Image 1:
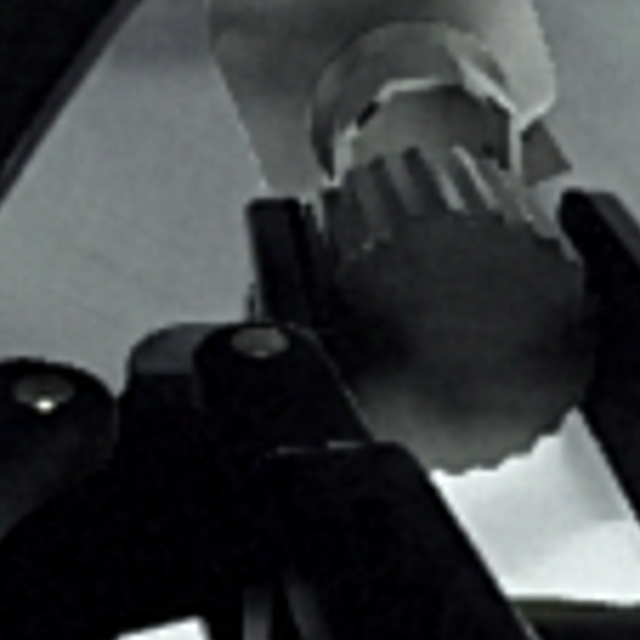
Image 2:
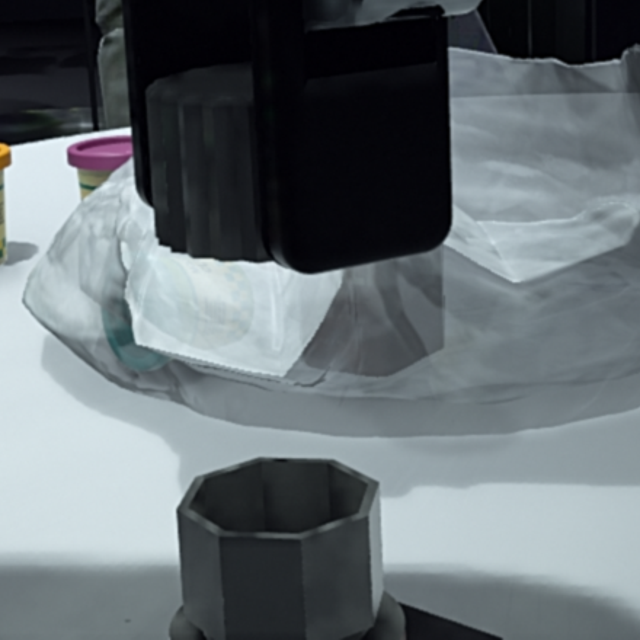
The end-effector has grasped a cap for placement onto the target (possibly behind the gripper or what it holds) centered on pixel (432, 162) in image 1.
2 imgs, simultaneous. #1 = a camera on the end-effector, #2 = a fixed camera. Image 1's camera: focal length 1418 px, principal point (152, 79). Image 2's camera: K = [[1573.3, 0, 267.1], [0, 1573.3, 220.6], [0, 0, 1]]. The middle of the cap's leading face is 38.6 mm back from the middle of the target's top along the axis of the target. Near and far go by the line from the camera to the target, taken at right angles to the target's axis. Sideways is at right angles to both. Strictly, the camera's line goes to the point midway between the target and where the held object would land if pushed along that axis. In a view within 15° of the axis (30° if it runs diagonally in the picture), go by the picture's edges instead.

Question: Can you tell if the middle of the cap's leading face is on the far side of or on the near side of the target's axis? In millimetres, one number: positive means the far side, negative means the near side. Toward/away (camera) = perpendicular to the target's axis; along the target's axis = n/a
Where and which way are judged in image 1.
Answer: -4.1
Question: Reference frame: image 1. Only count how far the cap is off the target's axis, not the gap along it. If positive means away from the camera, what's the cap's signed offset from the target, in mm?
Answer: -4.1 mm
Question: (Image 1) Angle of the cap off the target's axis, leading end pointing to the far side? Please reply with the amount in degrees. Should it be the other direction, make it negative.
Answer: 0
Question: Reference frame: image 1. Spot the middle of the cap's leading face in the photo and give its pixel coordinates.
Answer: (421, 273)
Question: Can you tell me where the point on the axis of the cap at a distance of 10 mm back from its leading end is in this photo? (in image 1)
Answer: (438, 312)
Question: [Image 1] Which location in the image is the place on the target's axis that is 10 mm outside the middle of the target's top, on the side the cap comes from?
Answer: (445, 188)
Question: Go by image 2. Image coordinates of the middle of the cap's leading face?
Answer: (289, 228)
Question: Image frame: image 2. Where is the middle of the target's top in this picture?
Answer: (279, 495)
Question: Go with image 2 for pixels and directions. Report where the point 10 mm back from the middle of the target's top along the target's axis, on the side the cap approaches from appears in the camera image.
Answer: (275, 424)
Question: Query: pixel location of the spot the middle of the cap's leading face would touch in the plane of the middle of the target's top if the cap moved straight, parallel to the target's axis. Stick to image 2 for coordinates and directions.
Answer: (304, 518)
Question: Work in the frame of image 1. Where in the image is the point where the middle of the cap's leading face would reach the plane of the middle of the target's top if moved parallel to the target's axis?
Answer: (375, 158)
